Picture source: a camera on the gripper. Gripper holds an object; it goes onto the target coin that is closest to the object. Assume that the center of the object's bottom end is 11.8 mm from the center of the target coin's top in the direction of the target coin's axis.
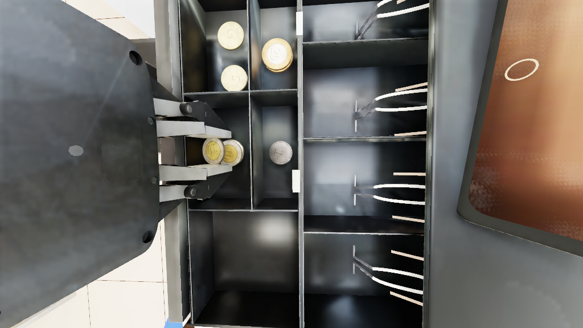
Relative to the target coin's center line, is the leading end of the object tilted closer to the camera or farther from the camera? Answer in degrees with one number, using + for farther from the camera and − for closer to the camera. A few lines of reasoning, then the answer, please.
If it were straight, the object would be seen about 28° from end-on
It's seen about 46° from end-on
Its tail end leans 46 - 28 = 18° farther from the camera, so its leading end points closer to the camera
Answer: -18
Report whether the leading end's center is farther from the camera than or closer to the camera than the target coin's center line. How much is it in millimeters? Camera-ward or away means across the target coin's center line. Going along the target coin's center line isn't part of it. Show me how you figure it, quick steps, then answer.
Leading end at [214, 150], target coin at [228, 153]
Gap along the axis ≈ 11.8 mm
Pushed straight on, it lands at [220, 151]
Its miss has a component of 8.6 px farther from the camera
Scale that way ≈ 0.96 px/mm
Offset = 8.6 / 0.96 = 9.0 mm
Answer: Farther, 9.0 mm
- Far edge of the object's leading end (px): [203, 150]
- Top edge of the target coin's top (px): [229, 140]
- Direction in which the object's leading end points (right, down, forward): [0.38, -0.07, 0.92]
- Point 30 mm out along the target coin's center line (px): [213, 153]
